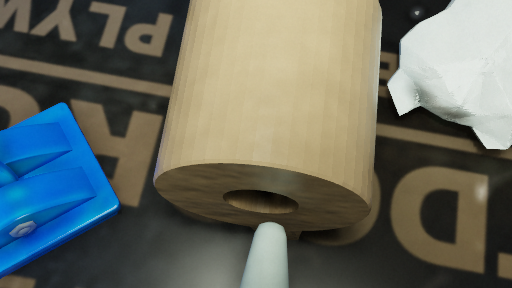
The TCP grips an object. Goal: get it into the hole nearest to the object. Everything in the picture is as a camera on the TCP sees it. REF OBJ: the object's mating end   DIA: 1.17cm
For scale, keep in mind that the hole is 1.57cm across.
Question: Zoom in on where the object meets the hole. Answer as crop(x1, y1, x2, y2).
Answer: crop(180, 118, 350, 288)
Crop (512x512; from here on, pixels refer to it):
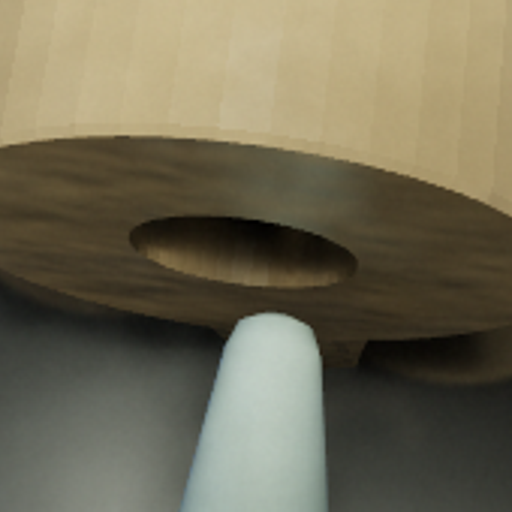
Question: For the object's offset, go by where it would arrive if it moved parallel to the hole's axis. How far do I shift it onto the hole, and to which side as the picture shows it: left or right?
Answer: 2.8 mm to the left
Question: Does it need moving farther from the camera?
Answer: No.
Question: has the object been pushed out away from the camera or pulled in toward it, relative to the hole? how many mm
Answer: pushed out away from the camera, 2.9 mm
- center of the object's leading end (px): (276, 317)
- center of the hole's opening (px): (243, 253)
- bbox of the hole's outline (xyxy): [128, 215, 358, 287]
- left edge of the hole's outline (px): (128, 238)
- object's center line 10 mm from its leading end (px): (260, 463)
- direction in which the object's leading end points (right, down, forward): [0.12, -0.92, 0.38]
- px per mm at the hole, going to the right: 14.8
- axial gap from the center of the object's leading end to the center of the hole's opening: 3.4 mm
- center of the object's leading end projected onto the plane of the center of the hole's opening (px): (282, 270)
